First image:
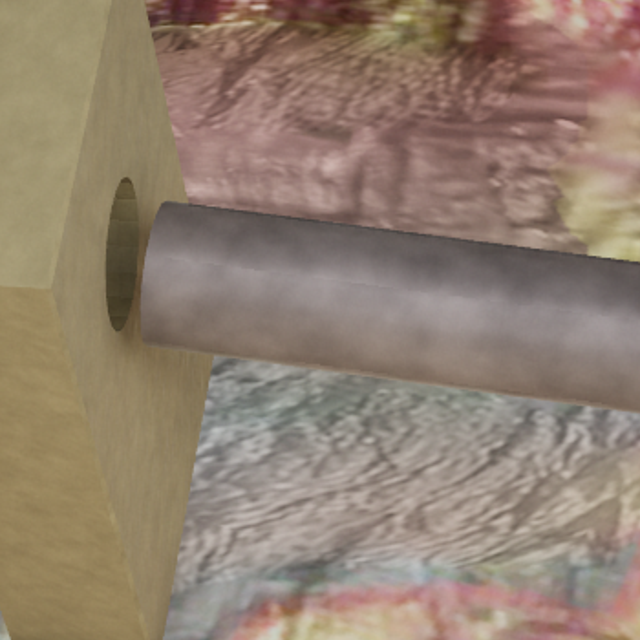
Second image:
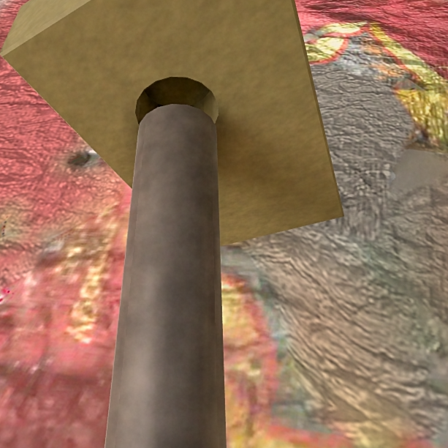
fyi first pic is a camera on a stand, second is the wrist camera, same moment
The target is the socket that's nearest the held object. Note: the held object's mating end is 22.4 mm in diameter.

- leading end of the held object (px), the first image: (156, 273)
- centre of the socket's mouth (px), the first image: (122, 254)
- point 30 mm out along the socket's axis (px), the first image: (317, 265)
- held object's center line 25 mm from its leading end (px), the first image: (318, 294)
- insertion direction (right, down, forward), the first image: [-0.98, -0.06, 0.17]
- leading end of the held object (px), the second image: (177, 134)
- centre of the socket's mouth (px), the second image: (176, 113)
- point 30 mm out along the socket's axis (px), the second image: (176, 197)
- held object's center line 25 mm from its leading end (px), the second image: (174, 209)
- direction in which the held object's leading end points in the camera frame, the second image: [0.04, -0.88, 0.48]
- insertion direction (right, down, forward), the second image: [0.02, -0.84, 0.54]
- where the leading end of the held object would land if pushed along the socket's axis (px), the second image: (177, 122)
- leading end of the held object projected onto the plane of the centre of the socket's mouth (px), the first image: (123, 271)

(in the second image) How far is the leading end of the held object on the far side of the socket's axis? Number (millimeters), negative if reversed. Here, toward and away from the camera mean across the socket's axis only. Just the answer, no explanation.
3

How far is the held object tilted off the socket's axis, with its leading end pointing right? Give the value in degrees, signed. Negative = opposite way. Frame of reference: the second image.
1

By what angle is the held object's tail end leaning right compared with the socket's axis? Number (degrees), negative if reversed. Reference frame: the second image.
-1

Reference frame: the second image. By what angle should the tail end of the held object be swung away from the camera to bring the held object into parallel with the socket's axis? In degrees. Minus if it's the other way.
-4

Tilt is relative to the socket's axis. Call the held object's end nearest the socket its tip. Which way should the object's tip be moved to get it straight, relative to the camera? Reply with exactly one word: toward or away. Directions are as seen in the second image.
away

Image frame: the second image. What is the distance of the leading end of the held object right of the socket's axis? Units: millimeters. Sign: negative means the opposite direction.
0

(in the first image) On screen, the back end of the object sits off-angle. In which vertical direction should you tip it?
Up

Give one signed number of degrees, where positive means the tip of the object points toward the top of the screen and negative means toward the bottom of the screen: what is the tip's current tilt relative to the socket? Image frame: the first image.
4
